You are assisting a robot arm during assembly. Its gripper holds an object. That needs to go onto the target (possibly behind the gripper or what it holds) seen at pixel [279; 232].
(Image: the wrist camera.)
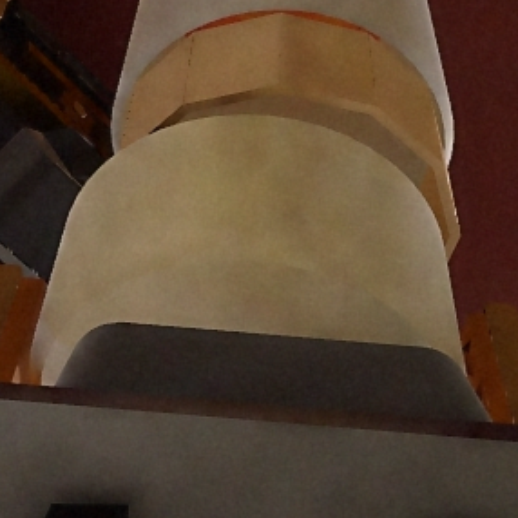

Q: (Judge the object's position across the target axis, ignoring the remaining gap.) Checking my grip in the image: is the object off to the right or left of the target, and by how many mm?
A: Left, 3.6 mm
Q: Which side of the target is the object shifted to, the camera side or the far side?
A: The far side, 4.6 mm.
